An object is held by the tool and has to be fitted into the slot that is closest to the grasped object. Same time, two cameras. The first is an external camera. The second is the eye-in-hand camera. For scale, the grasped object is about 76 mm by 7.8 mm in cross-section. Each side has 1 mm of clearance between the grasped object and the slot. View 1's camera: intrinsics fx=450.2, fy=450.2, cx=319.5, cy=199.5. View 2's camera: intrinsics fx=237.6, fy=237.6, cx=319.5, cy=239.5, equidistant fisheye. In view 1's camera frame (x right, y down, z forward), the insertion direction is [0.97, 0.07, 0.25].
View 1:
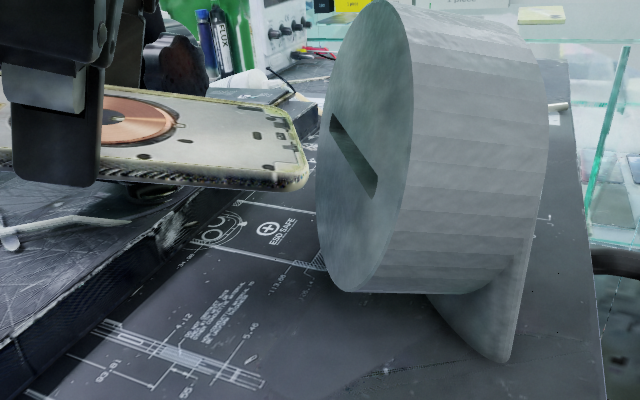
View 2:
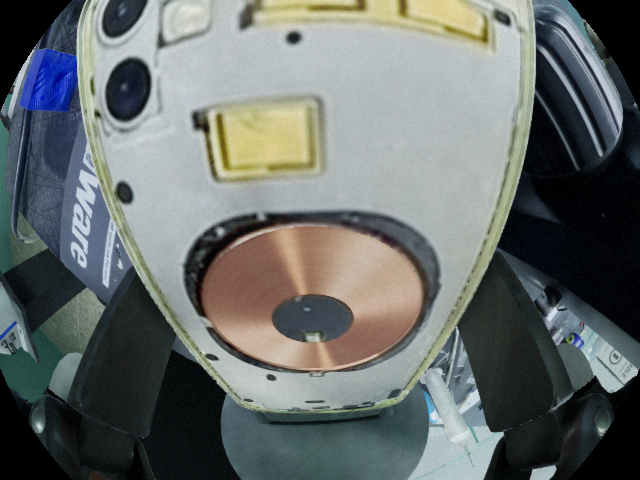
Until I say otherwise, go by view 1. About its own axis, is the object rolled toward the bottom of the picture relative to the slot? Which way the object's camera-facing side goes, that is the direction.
Yes

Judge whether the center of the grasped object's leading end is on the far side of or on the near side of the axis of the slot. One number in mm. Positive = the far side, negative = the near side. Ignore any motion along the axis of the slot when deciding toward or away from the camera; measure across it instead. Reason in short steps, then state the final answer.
View 1: leading end at (298, 144), slot at (349, 149)
View 2: leading end at (320, 406), slot at (324, 415)
Let g be the gap along the axis, d the offset away from view 1's camera, and s the offset downward in view 1
s ≈ 0.0 mm
In view 1 it looks 20.8 mm out along the axis: 0.95 g + 0.3 d = 20.8
In view 2 it looks -1.7 mm across the axis (right is positive): 0.93 d - 0.36 s = -1.7
Solving: g = 22.5 mm, d = -1.8 mm
Answer: -1.8

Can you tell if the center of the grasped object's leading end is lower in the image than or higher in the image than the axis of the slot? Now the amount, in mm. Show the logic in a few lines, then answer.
Leading end at (298, 144), slot at (349, 149)
Gap along the axis ≈ 22.4 mm
Pushed straight in, it lands at (350, 149)
Its miss has a component of 0.1 px toward the bottom of the picture
Scale that way ≈ 2.36 px/mm
Offset = 0.1 / 2.36 = 0.0 mm
Answer: 0.0 mm
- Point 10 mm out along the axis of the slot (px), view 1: (326, 147)
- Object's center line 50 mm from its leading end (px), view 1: (171, 131)
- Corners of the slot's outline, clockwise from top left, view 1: (332, 111), (379, 177), (372, 202), (328, 130)
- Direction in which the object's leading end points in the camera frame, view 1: [0.97, 0.07, 0.25]
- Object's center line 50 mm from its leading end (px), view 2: (316, 362)
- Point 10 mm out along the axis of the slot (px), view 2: (324, 411)
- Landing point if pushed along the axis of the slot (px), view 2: (321, 417)

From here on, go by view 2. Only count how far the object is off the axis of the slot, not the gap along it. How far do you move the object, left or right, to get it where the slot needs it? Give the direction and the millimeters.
1.7 mm right

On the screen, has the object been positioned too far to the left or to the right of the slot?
It has been positioned too far to the left.
